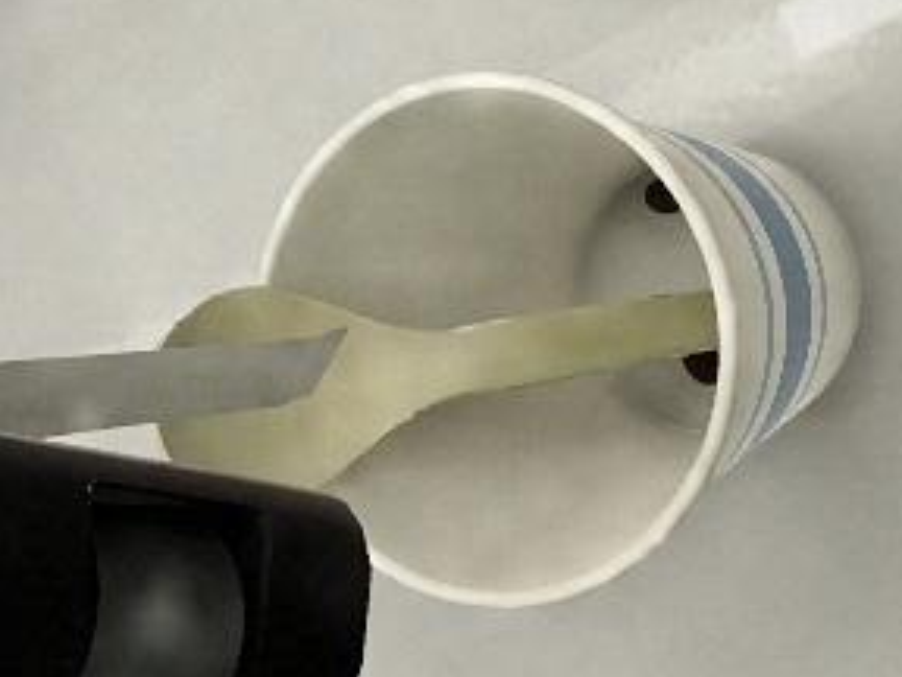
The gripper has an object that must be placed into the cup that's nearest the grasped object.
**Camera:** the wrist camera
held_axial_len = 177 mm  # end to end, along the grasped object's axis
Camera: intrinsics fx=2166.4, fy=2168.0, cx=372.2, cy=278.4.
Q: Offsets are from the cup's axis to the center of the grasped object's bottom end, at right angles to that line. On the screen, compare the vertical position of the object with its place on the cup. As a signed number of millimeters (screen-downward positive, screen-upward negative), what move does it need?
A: +1.4 mm
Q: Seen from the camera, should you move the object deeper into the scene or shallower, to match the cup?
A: Shallower
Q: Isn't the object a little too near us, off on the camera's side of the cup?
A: No
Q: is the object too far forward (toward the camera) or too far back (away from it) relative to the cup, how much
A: too far back, 7.9 mm
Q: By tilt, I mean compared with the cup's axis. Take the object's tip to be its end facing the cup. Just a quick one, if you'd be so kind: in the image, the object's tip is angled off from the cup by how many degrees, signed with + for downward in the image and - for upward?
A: +2.7°
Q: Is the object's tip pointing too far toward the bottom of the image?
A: Yes
